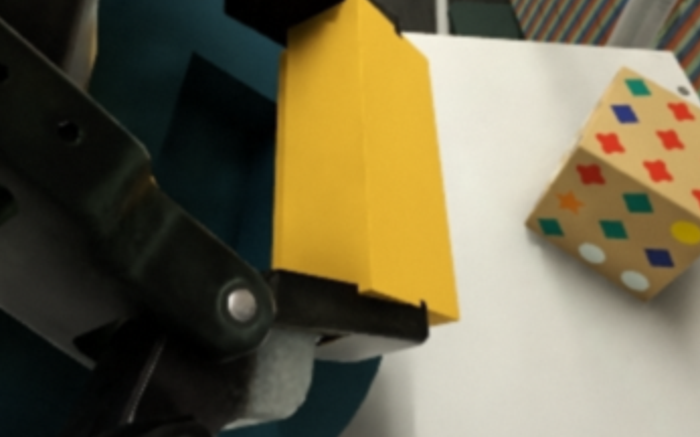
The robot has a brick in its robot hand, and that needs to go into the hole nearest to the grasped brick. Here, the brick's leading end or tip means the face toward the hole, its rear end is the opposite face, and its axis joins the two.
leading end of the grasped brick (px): [314, 180]
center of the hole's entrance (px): [220, 190]
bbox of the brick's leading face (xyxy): [269, 45, 353, 326]
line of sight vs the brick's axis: 56.3°
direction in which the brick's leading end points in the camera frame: [-0.86, 0.33, 0.40]
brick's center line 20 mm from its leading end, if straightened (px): [380, 147]
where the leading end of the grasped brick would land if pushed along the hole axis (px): [256, 209]
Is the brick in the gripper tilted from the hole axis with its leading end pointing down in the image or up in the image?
up
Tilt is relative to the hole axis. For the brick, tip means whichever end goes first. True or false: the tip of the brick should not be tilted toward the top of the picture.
True
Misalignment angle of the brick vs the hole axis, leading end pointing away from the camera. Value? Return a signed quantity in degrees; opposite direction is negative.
-7.3
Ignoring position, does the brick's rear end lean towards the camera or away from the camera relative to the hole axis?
away
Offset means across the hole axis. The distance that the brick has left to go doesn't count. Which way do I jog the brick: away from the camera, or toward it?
toward
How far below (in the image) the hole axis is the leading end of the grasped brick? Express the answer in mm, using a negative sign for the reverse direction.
8
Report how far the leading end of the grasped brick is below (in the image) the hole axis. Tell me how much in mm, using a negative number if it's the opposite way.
8
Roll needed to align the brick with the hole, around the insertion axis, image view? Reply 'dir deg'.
cw 9.3
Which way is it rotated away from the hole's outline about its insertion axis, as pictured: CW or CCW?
CCW
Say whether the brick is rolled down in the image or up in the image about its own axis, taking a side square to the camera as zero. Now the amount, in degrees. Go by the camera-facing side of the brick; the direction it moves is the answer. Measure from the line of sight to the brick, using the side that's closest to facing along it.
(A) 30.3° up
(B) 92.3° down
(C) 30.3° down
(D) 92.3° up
A
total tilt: 9.9°
